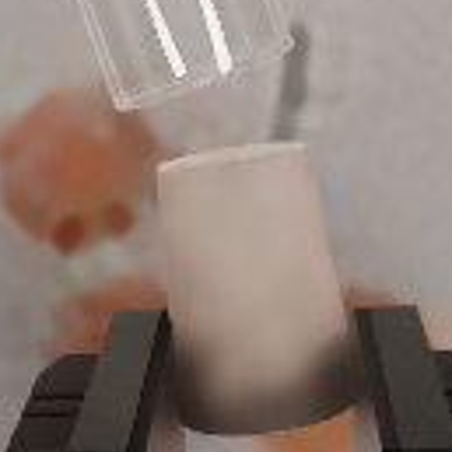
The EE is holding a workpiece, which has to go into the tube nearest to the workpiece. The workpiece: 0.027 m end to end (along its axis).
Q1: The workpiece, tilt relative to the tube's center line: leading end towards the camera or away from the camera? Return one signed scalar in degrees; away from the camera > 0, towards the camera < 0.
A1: 1
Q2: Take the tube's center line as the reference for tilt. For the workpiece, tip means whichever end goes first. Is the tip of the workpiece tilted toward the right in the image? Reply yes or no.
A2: yes
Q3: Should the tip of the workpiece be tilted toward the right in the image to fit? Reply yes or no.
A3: no
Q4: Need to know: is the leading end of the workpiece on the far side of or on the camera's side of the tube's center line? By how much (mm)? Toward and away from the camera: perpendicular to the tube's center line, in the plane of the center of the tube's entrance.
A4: Unclear from this view: probably between 15.0 mm to the camera's side and 6.0 mm to the far side. A closer look or another angle would help.
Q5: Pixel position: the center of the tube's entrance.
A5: [205, 78]
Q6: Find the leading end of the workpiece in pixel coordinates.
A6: [231, 154]
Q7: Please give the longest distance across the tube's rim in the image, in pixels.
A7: 165 px
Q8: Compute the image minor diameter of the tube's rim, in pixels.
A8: 12 px
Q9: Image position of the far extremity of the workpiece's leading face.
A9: [228, 146]
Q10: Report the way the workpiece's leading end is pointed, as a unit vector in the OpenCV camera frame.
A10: [-0.15, -0.99, -0.06]
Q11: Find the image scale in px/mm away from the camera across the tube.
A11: 0.7
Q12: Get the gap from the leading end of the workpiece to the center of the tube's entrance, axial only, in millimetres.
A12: 8.3 mm
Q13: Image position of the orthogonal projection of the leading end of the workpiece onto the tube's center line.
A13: [232, 153]
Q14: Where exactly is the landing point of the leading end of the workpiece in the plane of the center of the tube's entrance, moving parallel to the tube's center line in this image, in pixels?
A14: [204, 79]
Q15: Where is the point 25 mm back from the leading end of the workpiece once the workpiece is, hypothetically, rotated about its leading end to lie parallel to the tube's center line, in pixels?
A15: [312, 377]
